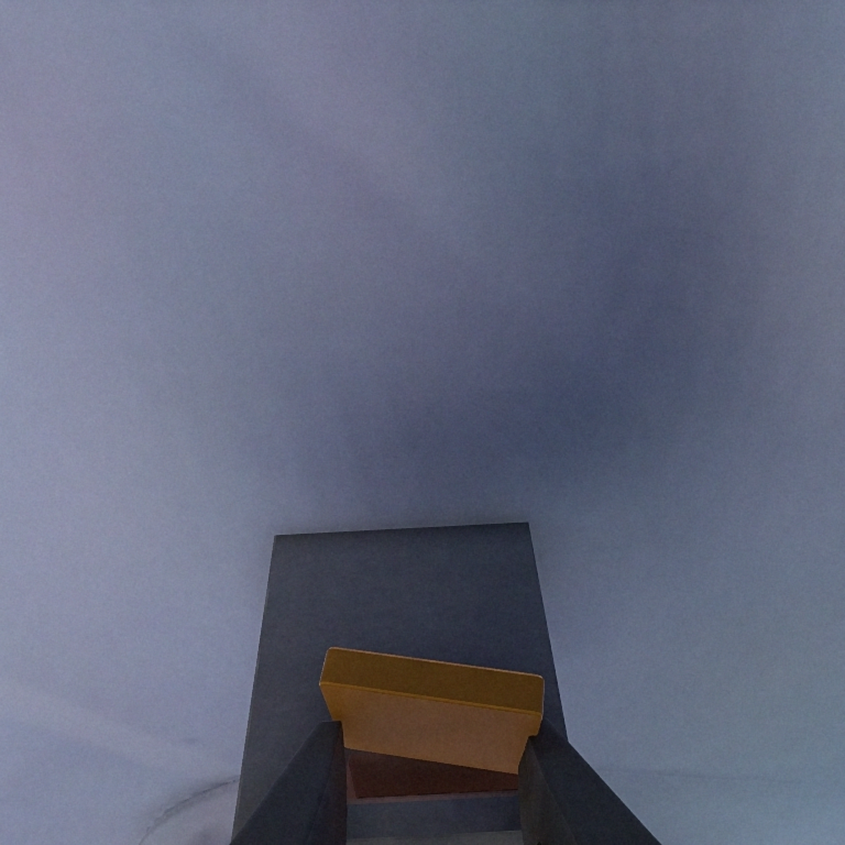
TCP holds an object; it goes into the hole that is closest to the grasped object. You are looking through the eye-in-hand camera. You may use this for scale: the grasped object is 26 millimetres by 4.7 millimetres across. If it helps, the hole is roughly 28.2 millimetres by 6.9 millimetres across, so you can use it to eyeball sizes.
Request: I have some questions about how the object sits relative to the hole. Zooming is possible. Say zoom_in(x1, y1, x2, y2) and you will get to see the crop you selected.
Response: zoom_in(220, 510, 540, 830)
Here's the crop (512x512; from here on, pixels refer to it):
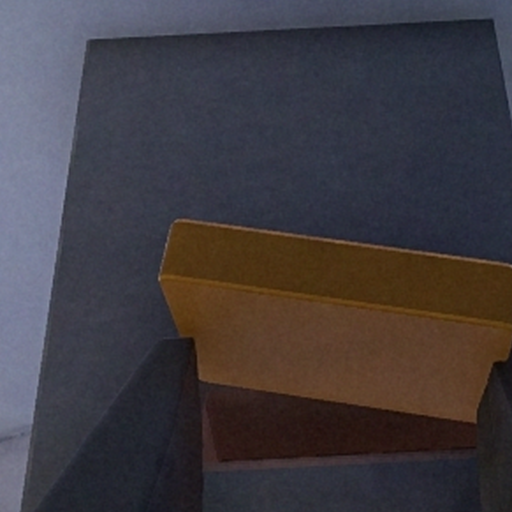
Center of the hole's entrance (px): (347, 419)
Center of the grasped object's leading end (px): (344, 375)
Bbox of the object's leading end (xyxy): [195, 327, 493, 426]
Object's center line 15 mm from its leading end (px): (341, 320)
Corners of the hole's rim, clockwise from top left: (203, 391), (487, 376), (497, 447), (201, 463)
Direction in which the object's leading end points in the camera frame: [0.03, 0.62, 0.79]
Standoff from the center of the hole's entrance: 13.6 mm
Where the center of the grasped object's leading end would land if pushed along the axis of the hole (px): (348, 443)
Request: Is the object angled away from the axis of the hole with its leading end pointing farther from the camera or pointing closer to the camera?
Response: Farther
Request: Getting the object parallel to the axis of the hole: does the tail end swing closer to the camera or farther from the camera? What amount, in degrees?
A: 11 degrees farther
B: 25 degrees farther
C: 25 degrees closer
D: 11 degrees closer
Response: A
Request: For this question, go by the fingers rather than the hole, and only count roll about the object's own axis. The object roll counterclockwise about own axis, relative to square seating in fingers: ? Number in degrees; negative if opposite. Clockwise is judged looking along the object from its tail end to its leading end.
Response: -10
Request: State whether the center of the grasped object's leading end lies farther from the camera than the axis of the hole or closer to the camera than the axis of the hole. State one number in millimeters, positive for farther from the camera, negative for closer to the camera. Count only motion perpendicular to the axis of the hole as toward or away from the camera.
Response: -2.4
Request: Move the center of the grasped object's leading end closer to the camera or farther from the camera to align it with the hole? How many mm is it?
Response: 2.4 mm farther
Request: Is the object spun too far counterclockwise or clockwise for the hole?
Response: Clockwise
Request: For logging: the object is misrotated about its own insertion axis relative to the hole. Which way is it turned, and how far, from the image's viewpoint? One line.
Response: clockwise 11 degrees
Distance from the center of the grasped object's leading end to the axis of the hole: 2.4 mm
